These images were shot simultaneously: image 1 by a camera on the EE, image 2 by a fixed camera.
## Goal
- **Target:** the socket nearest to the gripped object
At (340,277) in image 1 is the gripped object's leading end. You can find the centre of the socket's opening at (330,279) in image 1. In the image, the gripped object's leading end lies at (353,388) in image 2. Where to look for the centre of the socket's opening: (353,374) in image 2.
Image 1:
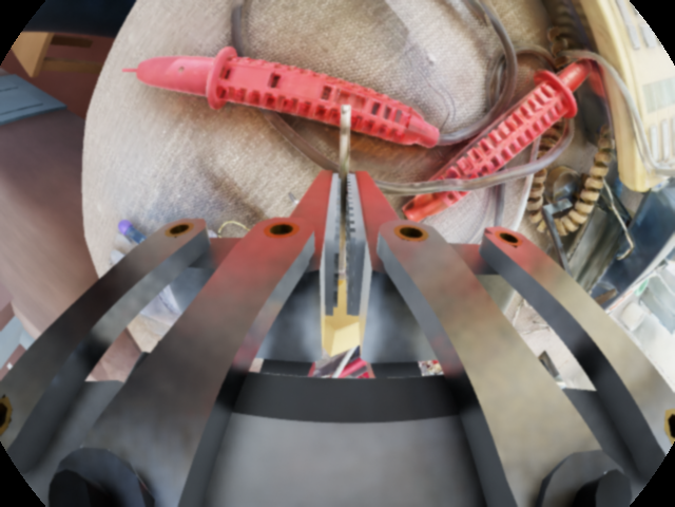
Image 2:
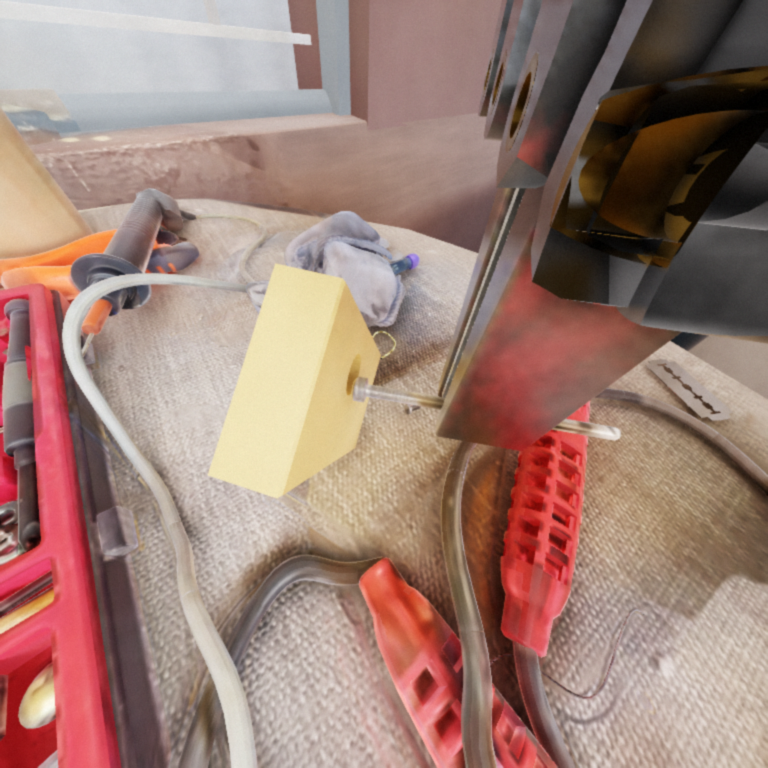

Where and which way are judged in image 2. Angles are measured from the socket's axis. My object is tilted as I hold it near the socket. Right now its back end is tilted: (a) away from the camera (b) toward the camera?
a

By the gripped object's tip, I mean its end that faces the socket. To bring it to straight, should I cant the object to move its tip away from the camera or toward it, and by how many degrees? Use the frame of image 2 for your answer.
Tip away from the camera, 3°

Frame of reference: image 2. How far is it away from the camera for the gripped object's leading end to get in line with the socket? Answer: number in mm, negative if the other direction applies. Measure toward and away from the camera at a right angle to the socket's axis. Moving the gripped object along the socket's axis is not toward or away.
+2.8

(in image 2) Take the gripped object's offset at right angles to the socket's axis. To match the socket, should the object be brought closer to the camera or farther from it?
Farther

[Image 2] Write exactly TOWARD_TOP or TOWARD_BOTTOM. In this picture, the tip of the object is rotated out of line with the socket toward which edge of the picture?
TOWARD_BOTTOM

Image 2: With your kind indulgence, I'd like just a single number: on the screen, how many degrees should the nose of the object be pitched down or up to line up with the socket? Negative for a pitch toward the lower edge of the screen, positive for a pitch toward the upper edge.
+5°

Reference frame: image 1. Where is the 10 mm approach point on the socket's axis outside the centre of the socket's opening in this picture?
(332,260)

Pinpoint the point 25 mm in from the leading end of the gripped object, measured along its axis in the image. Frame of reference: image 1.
(342,227)

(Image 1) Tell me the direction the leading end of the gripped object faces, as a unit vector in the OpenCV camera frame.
[-0.02, 0.86, 0.50]

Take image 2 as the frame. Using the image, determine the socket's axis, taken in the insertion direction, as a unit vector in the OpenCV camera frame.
[-0.96, -0.25, 0.12]

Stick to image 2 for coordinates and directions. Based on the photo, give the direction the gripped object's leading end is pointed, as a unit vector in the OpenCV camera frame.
[-0.98, -0.17, 0.06]

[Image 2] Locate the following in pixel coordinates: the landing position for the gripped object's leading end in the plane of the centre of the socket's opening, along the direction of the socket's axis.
(348,386)

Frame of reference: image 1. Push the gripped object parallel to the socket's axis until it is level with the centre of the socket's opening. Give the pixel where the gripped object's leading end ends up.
(340,280)

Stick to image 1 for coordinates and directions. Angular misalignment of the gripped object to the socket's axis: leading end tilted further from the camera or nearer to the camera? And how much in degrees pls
1 degree further
